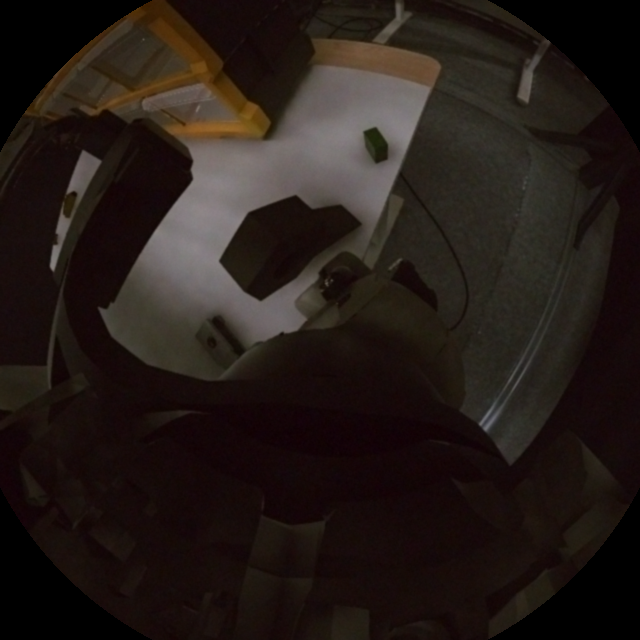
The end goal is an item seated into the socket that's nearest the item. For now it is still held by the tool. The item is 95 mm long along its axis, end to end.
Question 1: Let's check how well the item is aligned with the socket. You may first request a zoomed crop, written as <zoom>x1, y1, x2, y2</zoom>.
<zoom>260, 240, 360, 340</zoom>
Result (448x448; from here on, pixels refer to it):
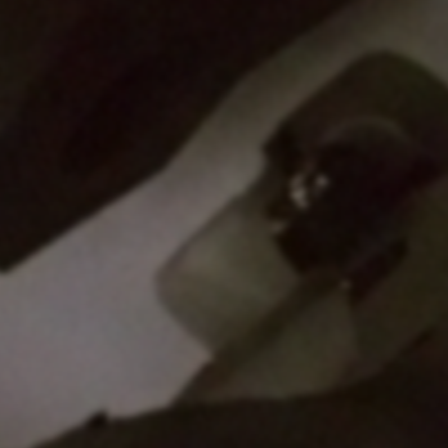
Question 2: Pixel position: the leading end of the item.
(212, 218)
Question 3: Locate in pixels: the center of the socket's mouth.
(133, 110)
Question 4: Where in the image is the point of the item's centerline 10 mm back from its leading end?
(260, 269)
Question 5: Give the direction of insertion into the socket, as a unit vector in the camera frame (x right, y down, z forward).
[-0.67, -0.73, 0.08]
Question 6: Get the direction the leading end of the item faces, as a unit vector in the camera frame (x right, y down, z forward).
[-0.68, -0.72, -0.14]
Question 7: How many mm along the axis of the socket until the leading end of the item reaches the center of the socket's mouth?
21.2 mm
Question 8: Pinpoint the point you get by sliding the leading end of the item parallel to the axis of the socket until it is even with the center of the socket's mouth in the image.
(117, 117)
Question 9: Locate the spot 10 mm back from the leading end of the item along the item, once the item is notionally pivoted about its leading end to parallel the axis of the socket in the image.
(259, 269)
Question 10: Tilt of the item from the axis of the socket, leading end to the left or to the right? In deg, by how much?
0°
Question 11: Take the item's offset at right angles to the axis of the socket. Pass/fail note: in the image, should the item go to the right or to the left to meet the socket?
To the right
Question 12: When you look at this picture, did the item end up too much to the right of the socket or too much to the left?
left
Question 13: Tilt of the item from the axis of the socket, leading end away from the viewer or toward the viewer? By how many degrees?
13° toward
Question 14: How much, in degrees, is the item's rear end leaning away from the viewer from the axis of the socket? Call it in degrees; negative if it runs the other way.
+13
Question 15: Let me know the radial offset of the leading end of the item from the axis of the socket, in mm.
3.6
